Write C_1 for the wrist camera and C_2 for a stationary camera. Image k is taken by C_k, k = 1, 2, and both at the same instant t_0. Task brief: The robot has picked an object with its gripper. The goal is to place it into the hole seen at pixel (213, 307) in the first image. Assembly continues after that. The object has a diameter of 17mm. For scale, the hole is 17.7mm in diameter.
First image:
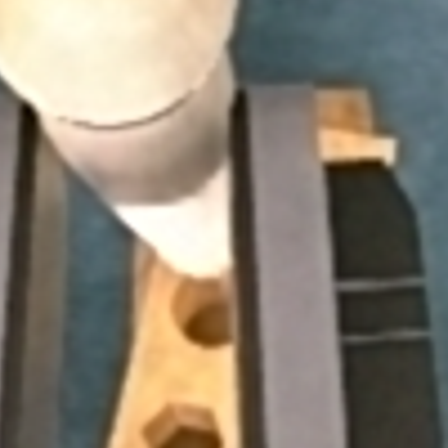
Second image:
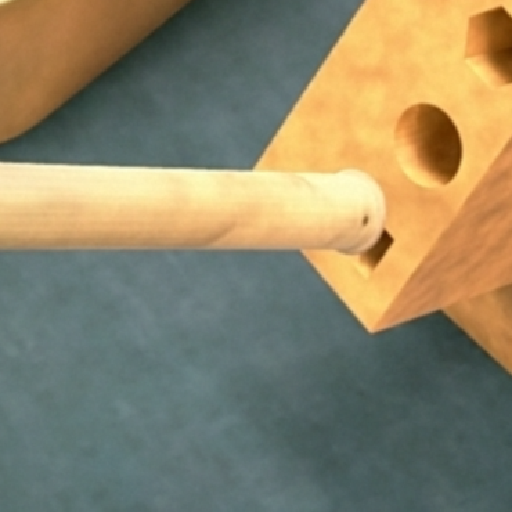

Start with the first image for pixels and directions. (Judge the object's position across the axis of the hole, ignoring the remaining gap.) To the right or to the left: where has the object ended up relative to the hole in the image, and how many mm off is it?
To the left, 2 mm
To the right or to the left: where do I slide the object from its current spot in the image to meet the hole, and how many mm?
To the right, 2 mm
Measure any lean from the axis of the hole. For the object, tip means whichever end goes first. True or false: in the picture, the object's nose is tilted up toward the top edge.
True
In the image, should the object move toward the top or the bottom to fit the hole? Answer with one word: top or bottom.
bottom
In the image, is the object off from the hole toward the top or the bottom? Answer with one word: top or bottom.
top
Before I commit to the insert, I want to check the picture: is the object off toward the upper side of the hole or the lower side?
It's off toward the upper side in the picture.
